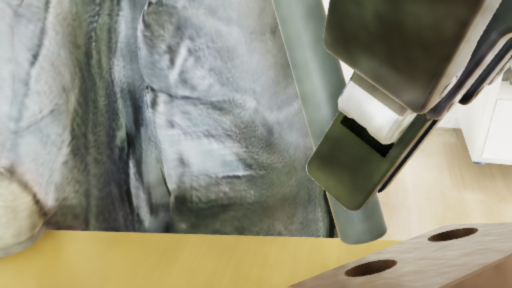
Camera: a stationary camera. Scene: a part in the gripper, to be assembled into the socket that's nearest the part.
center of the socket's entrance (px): (370,267)
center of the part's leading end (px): (364,238)
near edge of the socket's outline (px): (372,274)
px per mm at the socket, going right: 3.1
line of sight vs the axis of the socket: 77°
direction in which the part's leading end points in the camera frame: [0.27, 0.96, -0.02]
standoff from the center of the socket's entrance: 9.2 mm
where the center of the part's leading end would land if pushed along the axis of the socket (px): (373,266)
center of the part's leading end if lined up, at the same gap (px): (361,239)

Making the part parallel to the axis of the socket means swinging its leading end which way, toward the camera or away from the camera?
toward

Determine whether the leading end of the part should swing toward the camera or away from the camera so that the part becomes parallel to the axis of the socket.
toward

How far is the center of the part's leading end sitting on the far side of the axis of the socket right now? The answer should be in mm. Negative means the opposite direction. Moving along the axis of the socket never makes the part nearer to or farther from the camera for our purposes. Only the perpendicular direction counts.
1.7
